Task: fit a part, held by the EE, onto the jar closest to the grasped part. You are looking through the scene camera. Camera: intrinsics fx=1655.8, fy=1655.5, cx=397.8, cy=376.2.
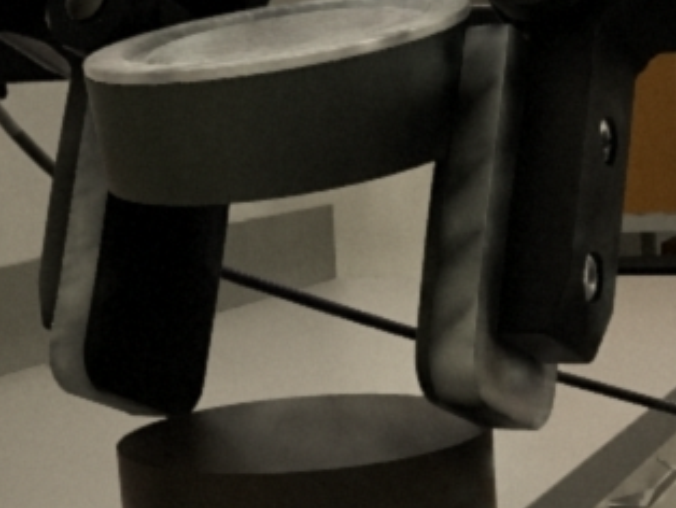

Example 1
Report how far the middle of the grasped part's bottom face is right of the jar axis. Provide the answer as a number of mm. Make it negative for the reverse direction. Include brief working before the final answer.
Lower end at x=297, y=151, jar at x=305, y=427
Gap along the axis ≈ 29.4 mm
Pushed straight on, it lands at x=314, y=422
Its miss has a component of 9.4 px right
Scale that way ≈ 9.25 px/mm
Offset = 9.4 / 9.25 = 1.0 mm
Answer: 1.0
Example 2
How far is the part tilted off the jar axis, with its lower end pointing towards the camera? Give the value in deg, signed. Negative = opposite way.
-10
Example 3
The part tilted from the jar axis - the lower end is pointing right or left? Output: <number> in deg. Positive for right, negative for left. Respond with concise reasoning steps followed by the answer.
Lower end at x=297, y=151
10 mm back along its center line: x=281, y=57
If it were straight, that would be at x=291, y=55
The difference has a component of 10.3 px left
At about 9.59 px/mm, that's 10.3 / 9.59 = 1.1 mm
Its top leans asin(1.1 / 10) = 6° that way, so its lower end points right
Answer: 6
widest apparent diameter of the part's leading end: 383 px
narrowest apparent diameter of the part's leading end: 79 px
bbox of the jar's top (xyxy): [115, 393, 492, 469]
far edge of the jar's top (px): x=303, y=394
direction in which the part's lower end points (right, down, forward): [0.15, 0.93, 0.34]
